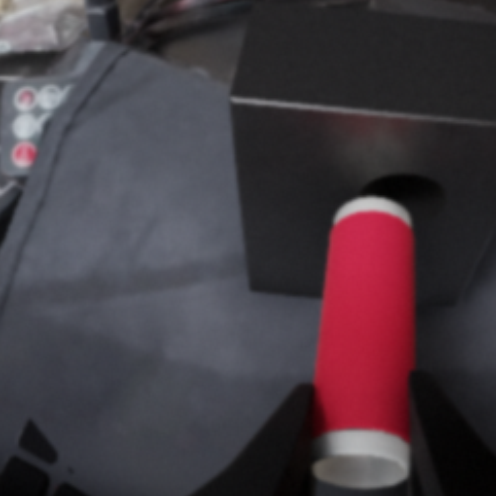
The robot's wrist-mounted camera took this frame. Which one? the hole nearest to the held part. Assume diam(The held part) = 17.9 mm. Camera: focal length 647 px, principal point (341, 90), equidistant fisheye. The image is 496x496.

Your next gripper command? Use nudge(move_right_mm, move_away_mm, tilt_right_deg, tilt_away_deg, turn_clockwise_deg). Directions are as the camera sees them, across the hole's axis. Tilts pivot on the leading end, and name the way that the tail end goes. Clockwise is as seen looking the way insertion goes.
nudge(6.7, 5.5, 0, 11, 0)
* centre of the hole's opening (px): (403, 200)
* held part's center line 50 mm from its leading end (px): (361, 433)
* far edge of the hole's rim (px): (401, 224)
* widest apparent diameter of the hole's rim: 89 px
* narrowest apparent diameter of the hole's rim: 50 px
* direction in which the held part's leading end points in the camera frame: [0.07, -0.57, 0.82]
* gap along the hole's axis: 10.0 mm
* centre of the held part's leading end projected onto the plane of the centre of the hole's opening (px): (374, 186)
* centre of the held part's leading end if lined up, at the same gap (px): (402, 236)
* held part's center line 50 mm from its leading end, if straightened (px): (361, 450)
